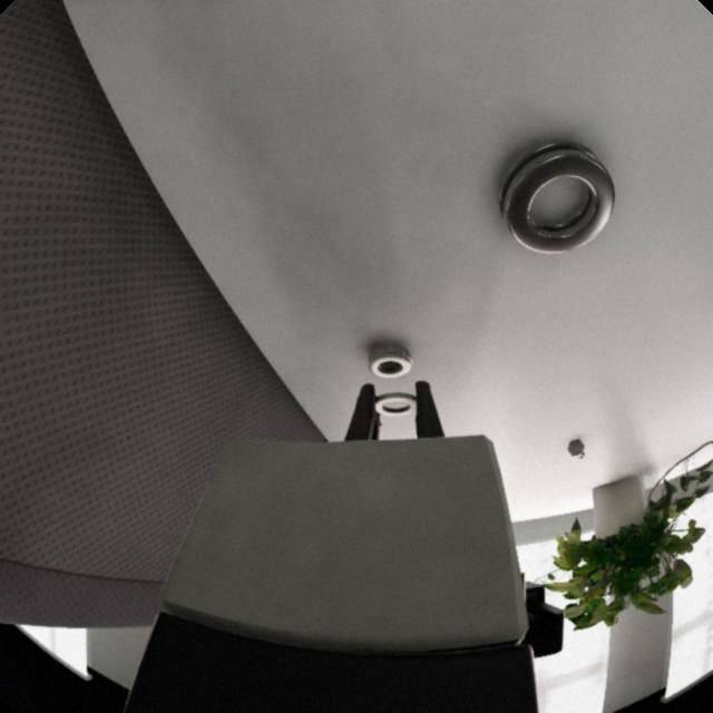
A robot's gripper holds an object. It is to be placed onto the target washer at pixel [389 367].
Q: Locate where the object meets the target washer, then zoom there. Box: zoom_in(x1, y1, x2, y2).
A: zoom_in(340, 310, 470, 440)
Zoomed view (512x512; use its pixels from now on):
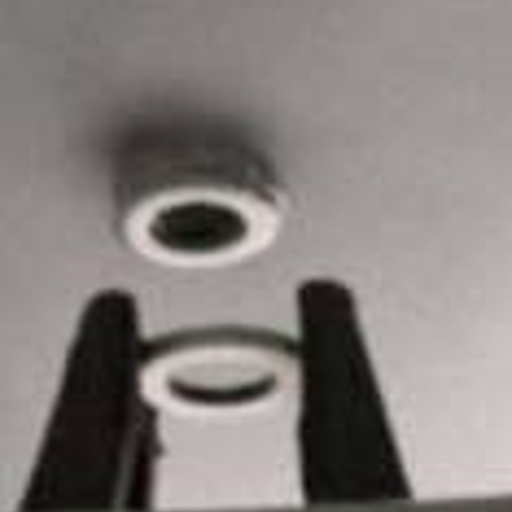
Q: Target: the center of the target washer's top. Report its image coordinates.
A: (196, 228)
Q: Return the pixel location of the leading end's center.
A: (220, 366)
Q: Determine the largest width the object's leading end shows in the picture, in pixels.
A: 190 px
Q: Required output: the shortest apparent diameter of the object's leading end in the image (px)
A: 79 px
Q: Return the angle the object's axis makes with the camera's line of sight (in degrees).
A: 66°
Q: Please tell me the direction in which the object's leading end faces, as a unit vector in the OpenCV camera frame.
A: [0.04, -0.85, 0.53]
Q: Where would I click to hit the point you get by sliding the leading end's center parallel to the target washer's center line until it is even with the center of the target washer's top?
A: (215, 193)
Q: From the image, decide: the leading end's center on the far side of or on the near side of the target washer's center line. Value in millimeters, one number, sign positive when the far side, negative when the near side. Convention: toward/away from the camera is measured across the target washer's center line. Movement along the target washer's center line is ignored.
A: -7.6
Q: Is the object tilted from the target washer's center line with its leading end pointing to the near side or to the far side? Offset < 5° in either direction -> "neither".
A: neither
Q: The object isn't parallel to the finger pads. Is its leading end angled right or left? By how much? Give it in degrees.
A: Hard to tell from this view: somewhere between 11° left and 42° right. A closer look or another angle would help.
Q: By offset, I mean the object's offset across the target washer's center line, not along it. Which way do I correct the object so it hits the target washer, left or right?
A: left
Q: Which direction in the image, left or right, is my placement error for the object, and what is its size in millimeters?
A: Right, 2.2 mm
